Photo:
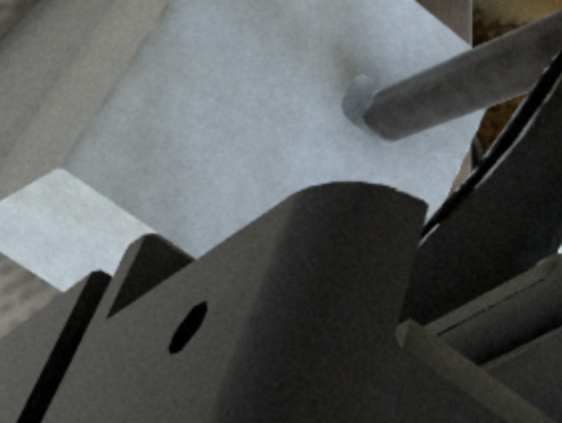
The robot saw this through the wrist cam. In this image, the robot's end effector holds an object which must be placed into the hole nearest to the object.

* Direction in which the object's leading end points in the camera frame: [-0.60, 0.28, 0.75]
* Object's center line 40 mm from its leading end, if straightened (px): (547, 46)
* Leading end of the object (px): (382, 117)
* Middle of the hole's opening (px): (368, 105)

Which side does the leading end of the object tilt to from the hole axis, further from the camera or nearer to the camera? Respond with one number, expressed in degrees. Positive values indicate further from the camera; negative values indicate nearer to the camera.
0

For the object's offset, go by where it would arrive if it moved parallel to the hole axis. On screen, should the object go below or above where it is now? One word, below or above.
above
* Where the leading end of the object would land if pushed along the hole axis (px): (373, 121)
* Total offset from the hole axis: 2.6 mm
